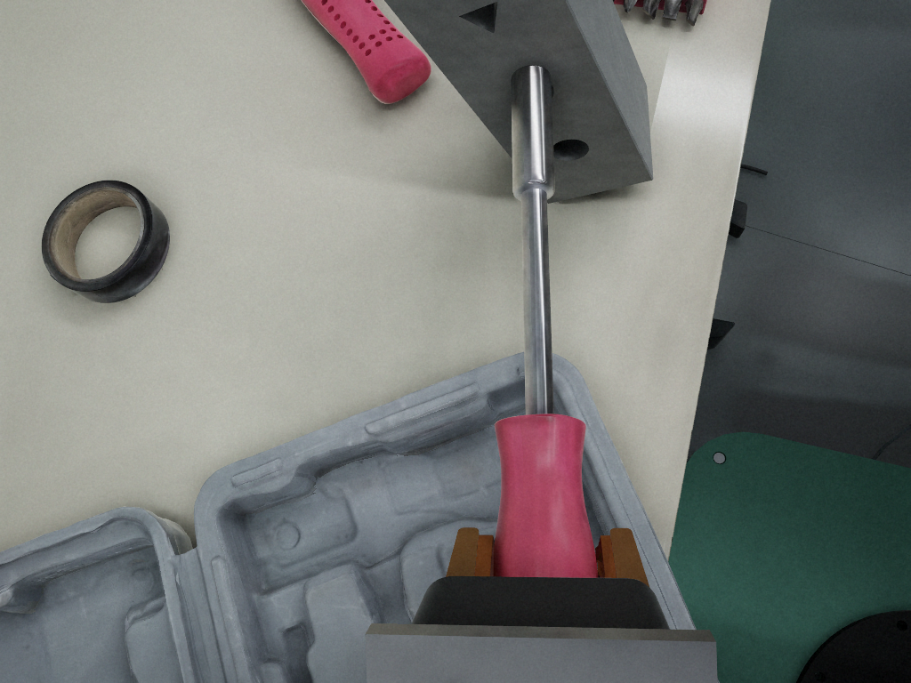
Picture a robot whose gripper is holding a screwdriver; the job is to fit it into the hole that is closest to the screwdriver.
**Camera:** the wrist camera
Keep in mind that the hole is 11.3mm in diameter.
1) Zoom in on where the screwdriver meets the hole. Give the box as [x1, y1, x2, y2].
[430, 0, 650, 220]
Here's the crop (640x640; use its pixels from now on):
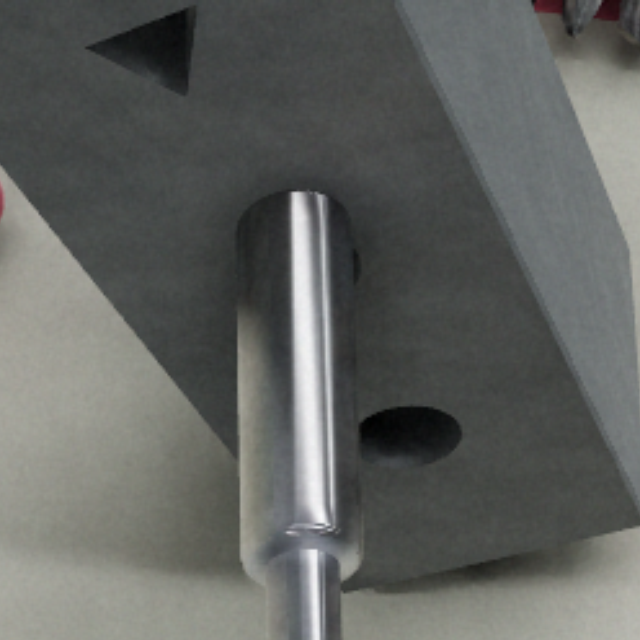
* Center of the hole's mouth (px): [298, 271]
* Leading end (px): [293, 226]
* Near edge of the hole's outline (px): [298, 229]
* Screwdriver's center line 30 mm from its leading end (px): [301, 529]
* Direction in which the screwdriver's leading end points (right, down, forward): [0.01, -0.95, 0.30]
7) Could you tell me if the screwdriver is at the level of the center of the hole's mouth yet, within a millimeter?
Yes
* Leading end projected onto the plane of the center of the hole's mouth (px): [293, 224]
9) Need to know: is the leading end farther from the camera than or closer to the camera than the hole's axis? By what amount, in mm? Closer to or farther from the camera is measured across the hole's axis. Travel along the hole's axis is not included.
Closer, 6.3 mm
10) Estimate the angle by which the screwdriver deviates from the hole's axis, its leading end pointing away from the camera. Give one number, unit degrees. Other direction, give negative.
0
